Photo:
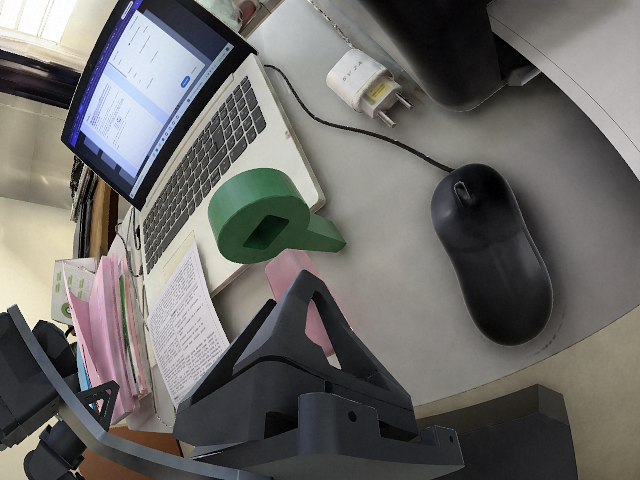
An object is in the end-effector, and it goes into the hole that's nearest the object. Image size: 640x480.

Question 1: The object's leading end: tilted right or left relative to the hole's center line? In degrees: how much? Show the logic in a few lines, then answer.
Leading end at (282, 258)
50 mm back along its center line: (324, 335)
If it were straight, that would be at (322, 334)
The difference has a component of 0.7 px right
At about 1.97 px/mm, that's 0.7 / 1.97 = 0.4 mm
Its rear end leans asin(0.4 / 50) = 0° that way
Final answer: 0 deg

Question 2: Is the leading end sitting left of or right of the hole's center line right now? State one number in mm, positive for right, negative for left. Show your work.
Leading end at (282, 258), hole at (266, 233)
Gap along the axis ≈ 16.5 mm
Pushed straight in, it lands at (272, 236)
Its miss has a component of 4.1 px right
Scale that way ≈ 1.69 px/mm
Offset = 4.1 / 1.69 = 2.4 mm
Final answer: 2.4

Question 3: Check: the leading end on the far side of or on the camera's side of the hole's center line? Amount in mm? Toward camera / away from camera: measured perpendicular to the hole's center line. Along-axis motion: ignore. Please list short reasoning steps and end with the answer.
Leading end at (282, 258), hole at (266, 233)
Gap along the axis ≈ 16.5 mm
Pushed straight in, it lands at (272, 236)
Its miss has a component of 5.5 px away from the camera
Scale that way ≈ 0.98 px/mm
Offset = 5.5 / 0.98 = 5.6 mm
Final answer: Far side, 5.6 mm

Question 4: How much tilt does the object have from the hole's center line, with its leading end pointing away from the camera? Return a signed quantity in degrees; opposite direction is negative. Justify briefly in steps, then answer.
If it were straight, the object would be seen about 60° from end-on
It's seen about 64° from end-on
Its rear end leans 64 - 60 = 4° away from the camera, so its leading end points towards the camera
Final answer: -4

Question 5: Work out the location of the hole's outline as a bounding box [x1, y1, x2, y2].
[241, 213, 291, 250]

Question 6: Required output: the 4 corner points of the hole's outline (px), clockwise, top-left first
(267, 213), (291, 220), (265, 250), (241, 246)

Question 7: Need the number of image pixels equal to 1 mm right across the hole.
1.7

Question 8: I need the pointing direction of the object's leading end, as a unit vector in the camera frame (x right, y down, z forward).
[-0.46, -0.78, 0.42]

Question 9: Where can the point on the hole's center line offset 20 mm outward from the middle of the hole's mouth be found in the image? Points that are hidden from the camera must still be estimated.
(279, 260)

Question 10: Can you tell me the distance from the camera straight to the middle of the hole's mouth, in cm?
17.7 cm
